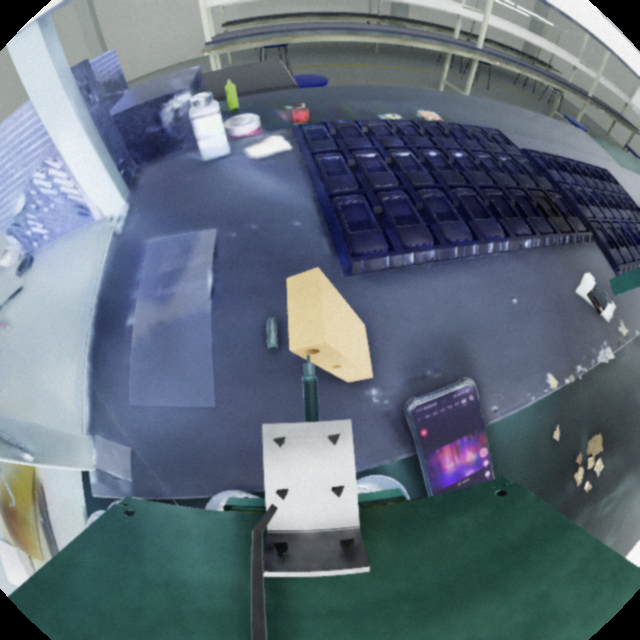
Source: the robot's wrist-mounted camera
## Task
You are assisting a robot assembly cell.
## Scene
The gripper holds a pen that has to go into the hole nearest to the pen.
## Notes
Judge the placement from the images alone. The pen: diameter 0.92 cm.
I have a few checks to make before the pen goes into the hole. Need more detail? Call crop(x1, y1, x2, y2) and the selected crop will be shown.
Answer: crop(270, 320, 370, 420)
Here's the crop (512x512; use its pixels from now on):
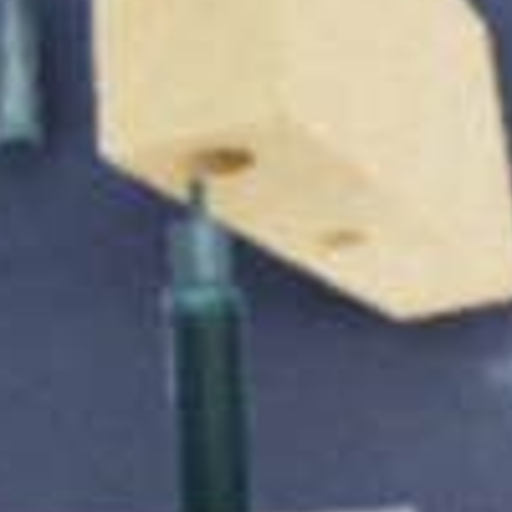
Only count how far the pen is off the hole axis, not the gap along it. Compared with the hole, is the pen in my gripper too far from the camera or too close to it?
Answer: It's too close to the camera.
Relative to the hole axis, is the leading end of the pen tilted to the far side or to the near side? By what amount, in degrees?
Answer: 14° to the near side
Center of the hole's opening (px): [215, 162]
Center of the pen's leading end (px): [195, 177]
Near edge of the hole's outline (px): [215, 148]
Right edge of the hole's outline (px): [256, 159]
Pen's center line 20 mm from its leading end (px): [205, 338]
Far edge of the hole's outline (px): [216, 175]
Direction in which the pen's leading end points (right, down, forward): [-0.06, -0.98, 0.21]
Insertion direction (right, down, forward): [-0.09, -0.89, 0.44]
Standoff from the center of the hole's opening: 3 mm
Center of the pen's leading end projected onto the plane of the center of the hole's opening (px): [194, 155]
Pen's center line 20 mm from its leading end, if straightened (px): [208, 333]
